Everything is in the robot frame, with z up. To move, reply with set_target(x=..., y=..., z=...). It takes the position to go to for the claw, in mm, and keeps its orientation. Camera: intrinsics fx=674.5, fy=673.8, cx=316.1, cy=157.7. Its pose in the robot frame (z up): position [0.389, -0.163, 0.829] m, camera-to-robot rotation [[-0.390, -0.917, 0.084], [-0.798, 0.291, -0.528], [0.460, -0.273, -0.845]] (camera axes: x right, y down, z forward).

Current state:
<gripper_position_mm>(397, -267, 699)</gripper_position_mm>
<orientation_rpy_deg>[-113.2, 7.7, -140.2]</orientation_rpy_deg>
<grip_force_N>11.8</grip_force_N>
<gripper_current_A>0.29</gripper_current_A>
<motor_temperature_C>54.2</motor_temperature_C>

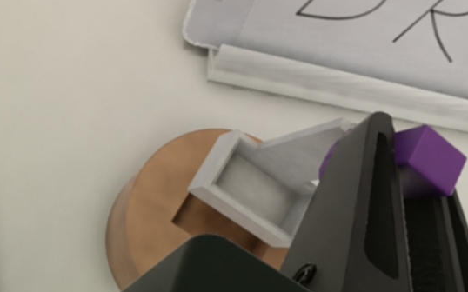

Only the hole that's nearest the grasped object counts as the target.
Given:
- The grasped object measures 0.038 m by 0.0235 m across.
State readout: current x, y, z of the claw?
(397, -267, 699)
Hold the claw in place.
set_target(x=397, y=-267, z=699)
